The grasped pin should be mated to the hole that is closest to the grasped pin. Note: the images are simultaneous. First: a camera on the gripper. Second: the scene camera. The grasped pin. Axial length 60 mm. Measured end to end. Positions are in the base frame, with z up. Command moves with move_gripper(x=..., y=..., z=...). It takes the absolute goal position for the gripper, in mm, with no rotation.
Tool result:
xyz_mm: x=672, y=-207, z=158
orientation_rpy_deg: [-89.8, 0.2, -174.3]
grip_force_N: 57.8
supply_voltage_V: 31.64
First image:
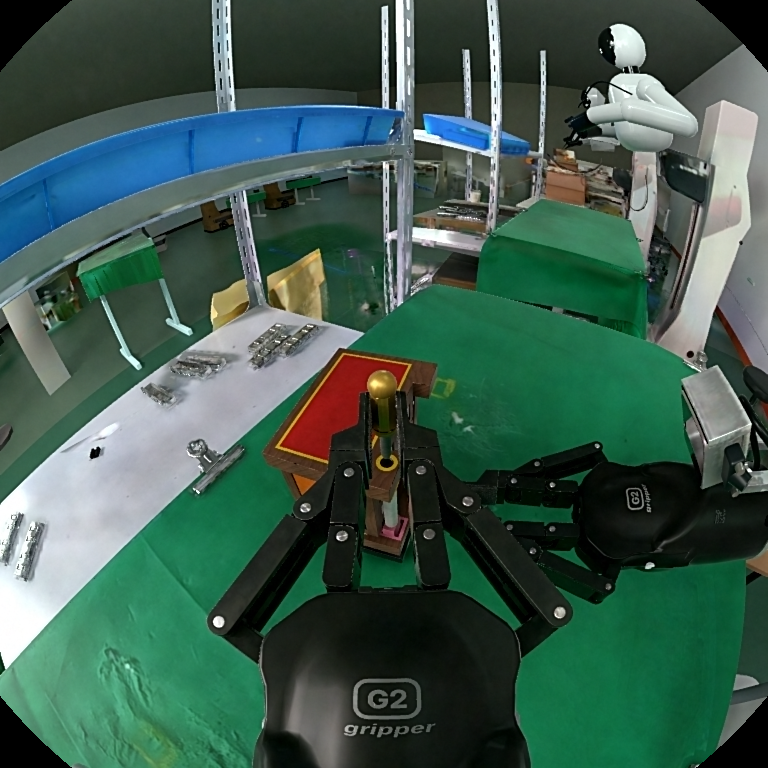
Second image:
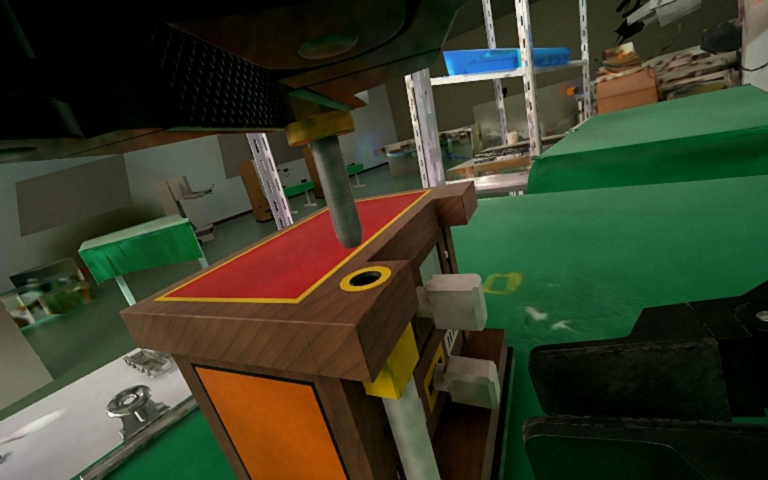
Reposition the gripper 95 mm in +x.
move_gripper(x=767, y=-207, z=158)

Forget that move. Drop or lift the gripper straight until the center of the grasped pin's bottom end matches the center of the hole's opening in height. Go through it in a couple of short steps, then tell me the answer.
Now at x=672, y=-207, z=158
Move by x=0, y=0, z=-10
x: 672 + 0 = 672
y: -207 + 0 = -207
z: 158 - 10 = 148
Answer: move_gripper(x=672, y=-207, z=148)
